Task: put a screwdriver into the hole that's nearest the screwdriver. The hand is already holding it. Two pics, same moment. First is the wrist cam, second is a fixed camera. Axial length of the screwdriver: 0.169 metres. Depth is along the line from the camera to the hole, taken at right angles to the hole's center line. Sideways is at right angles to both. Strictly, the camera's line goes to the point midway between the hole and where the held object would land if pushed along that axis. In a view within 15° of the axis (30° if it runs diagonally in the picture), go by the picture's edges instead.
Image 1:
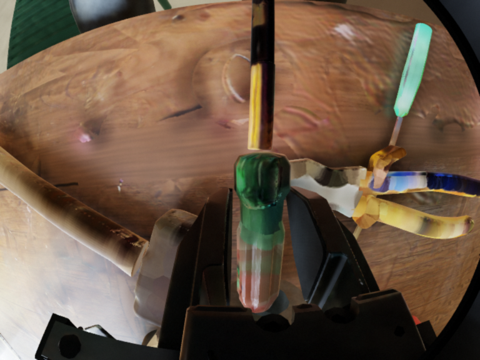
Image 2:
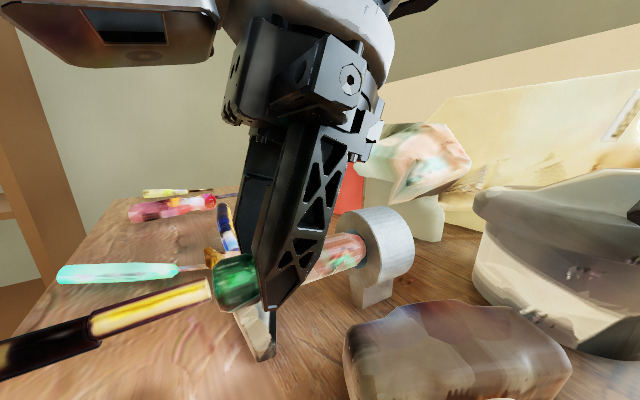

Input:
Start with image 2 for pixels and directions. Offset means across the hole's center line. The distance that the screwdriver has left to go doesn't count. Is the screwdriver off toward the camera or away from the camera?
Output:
toward the camera
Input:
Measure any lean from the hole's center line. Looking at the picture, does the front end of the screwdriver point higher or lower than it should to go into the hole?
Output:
higher
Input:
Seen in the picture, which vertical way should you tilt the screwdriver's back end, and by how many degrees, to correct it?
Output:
Up, 2°
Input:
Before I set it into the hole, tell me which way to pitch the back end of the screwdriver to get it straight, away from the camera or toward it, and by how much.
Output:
Away from the camera by 3°
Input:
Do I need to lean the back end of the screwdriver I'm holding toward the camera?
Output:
No.
